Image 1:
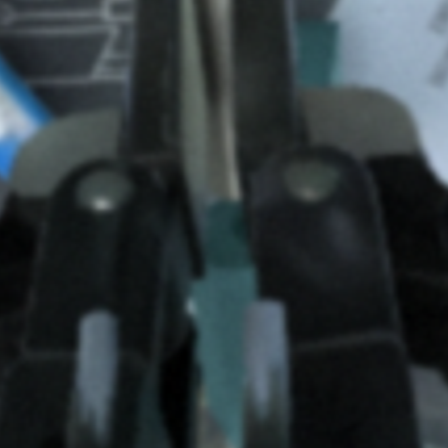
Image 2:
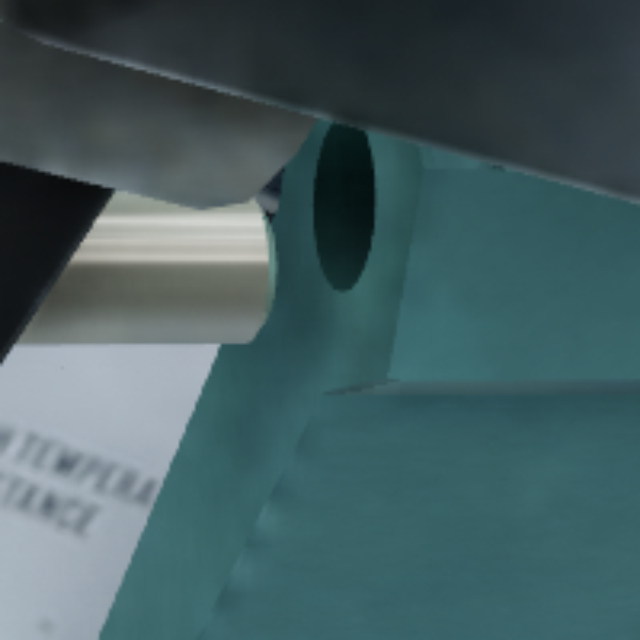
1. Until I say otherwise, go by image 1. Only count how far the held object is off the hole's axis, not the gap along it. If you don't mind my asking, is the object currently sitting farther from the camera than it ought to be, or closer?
farther
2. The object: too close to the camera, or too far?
Too far
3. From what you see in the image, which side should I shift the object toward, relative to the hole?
The right
